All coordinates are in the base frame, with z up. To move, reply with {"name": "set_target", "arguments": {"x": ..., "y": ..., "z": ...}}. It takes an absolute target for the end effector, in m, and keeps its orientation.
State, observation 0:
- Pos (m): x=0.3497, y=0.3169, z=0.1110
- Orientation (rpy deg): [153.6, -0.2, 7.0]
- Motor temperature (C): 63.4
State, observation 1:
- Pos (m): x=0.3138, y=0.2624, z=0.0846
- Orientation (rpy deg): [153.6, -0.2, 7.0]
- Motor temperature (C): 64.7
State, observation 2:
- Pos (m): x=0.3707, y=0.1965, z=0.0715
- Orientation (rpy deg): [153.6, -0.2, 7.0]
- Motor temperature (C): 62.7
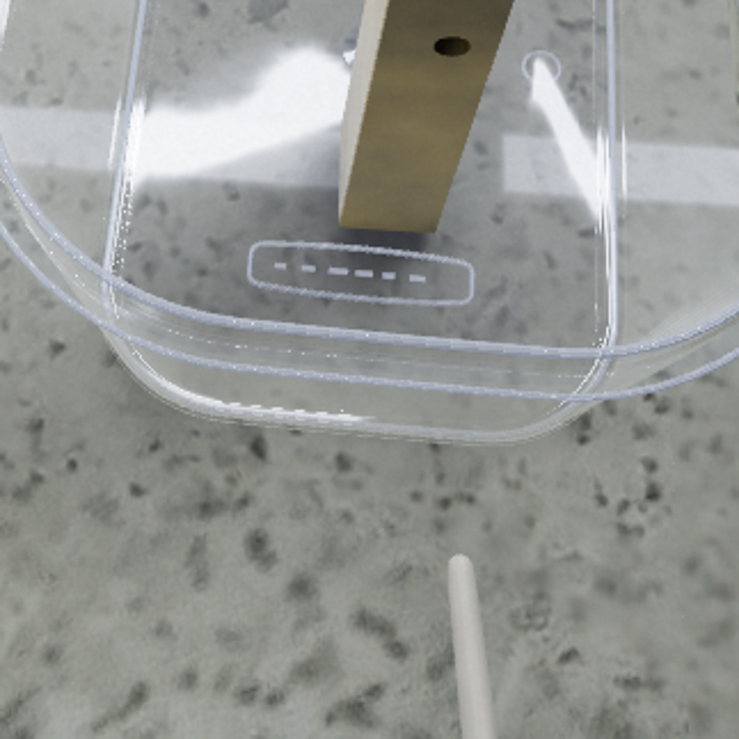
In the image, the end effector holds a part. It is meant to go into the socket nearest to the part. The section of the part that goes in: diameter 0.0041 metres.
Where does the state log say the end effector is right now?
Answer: x=0.3707, y=0.1965, z=0.0715
